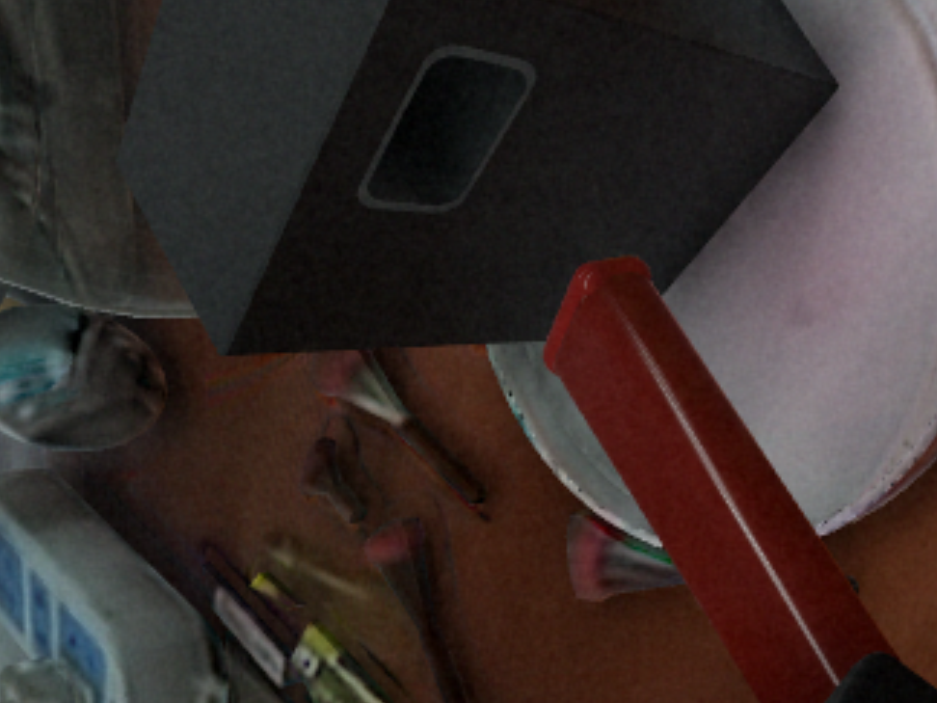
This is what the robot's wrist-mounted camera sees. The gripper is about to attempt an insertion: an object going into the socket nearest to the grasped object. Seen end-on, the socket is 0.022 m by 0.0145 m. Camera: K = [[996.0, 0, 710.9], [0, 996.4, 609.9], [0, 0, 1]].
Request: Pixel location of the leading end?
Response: x=585, y=302

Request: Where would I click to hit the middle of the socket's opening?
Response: x=446, y=136

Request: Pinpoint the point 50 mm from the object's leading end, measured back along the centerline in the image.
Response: x=804, y=646

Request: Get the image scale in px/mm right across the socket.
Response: 8.2

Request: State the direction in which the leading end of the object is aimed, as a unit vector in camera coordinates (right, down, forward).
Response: [-0.52, -0.83, 0.20]

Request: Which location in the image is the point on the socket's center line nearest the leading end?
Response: x=547, y=306

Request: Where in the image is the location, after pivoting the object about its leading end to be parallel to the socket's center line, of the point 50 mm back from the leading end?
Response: x=798, y=652

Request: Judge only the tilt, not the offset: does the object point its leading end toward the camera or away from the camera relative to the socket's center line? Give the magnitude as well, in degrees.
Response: away, 3°

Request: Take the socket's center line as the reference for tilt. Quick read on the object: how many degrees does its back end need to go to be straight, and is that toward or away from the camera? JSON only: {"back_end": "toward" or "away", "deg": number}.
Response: {"back_end": "away", "deg": 3}

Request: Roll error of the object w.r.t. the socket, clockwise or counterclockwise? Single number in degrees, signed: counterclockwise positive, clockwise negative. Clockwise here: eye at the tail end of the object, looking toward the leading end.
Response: 14

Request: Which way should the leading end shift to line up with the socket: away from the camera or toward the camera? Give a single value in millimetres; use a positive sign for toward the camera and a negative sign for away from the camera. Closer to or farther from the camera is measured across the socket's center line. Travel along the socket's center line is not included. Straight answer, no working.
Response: 4

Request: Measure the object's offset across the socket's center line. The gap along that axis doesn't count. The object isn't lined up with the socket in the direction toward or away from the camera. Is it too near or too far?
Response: Too far
